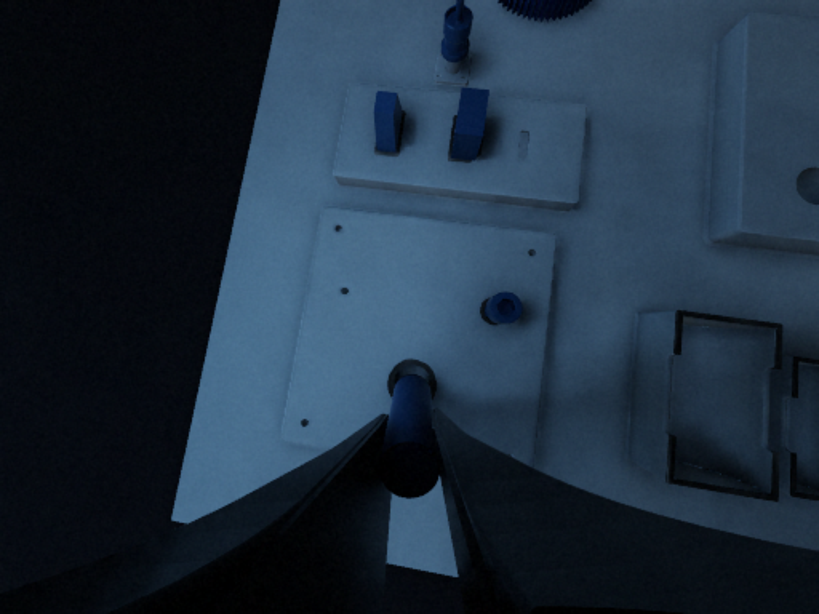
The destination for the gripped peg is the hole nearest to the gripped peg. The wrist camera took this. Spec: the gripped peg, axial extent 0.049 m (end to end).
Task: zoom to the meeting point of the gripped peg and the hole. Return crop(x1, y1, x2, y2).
crop(320, 330, 480, 490)
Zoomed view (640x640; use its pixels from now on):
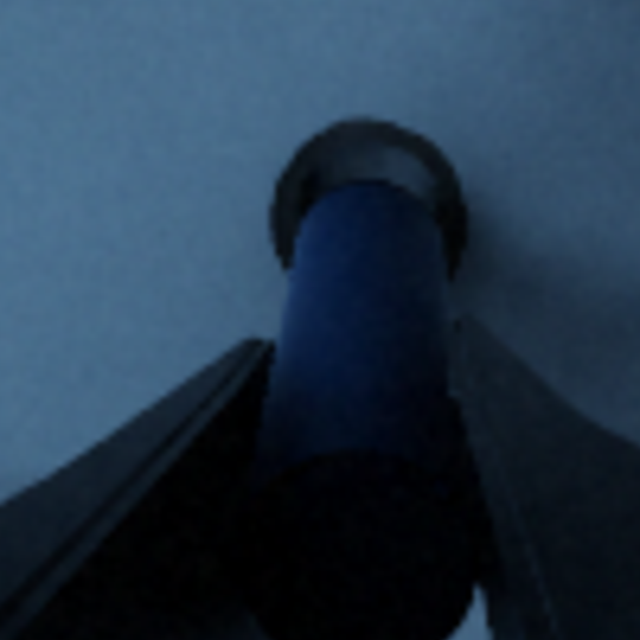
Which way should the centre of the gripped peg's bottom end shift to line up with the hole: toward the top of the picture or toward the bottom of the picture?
up
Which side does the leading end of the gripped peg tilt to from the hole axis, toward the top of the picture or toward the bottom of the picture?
up
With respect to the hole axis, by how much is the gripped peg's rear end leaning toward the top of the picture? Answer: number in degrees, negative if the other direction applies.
-12
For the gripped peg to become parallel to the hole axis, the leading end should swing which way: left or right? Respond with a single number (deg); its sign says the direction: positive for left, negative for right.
-1
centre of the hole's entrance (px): (369, 221)
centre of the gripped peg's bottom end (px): (369, 247)
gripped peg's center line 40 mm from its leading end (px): (360, 480)
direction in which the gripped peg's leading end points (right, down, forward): [0.03, -0.11, 0.99]
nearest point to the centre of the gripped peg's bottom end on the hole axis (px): (368, 224)
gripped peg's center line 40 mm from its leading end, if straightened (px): (349, 364)
